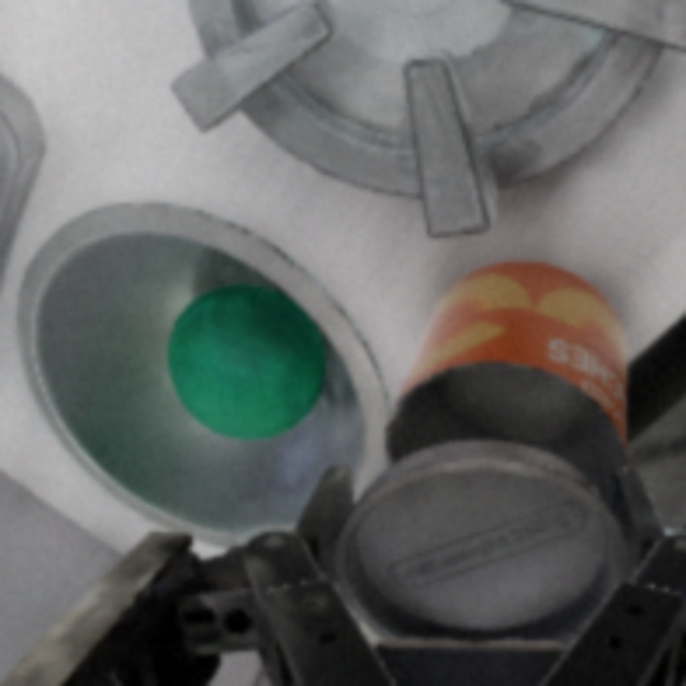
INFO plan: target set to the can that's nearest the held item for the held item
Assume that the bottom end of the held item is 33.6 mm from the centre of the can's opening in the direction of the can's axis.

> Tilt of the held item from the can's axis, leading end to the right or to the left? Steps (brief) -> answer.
Leading end at (481, 545)
10 mm back along its center line: (481, 577)
If it were straight, that would be at (474, 578)
The difference has a component of 6.6 px to the right
At about 4.54 px/mm, that's 6.6 / 4.54 = 1.5 mm
Its tail end leans asin(1.5 / 10) = 9° that way, so its leading end points to the left
=> left
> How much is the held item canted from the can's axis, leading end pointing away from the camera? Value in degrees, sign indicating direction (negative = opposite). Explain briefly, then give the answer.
If it were straight, the held item would be seen about 48° from end-on
It's seen about 44° from end-on
Its tail end leans 48 - 44 = 4° nearer to the camera, so its leading end points further from the camera
=> 4
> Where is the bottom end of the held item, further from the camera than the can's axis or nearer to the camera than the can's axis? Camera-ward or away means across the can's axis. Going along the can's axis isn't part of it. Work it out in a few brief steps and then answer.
Leading end at (481, 545), can at (503, 462)
Gap along the axis ≈ 33.6 mm
Pushed straight in, it lands at (501, 451)
Its miss has a component of 9.8 px nearer to the camera
Scale that way ≈ 2.85 px/mm
Offset = 9.8 / 2.85 = 3.4 mm
=> nearer
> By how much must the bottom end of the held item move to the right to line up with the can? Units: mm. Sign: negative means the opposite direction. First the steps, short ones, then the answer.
Leading end at (481, 545), can at (503, 462)
Gap along the axis ≈ 33.6 mm
Pushed straight in, it lands at (501, 451)
Its miss has a component of 4.0 px to the left
Scale that way ≈ 3.8 px/mm
Offset = 4.0 / 3.8 = 1.1 mm
=> 1.1
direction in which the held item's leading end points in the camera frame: [0.01, -0.55, 0.84]
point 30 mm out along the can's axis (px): (486, 545)
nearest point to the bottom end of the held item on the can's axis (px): (483, 556)
